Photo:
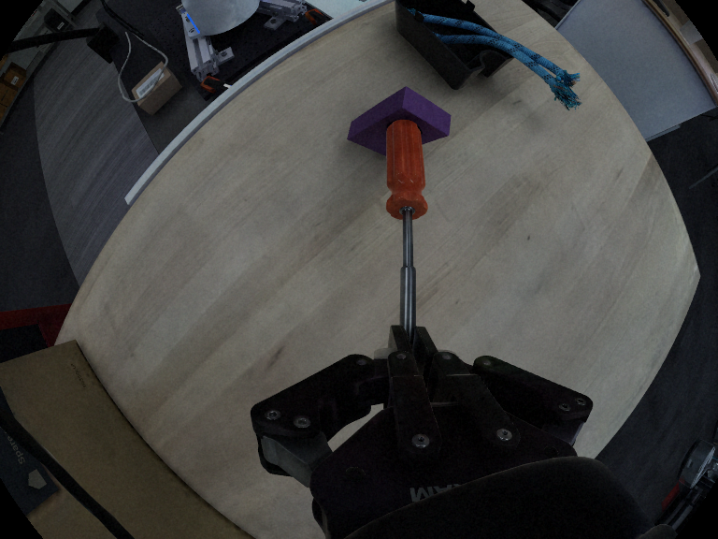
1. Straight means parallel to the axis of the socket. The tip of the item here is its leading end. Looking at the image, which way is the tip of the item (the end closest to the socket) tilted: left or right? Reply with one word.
left
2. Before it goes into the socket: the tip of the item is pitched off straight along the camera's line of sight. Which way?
Away from the lens
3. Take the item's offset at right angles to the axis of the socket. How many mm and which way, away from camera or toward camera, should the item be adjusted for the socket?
8 mm away from the camera.
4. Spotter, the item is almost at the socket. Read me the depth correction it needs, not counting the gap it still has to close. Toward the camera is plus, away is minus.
-8 mm
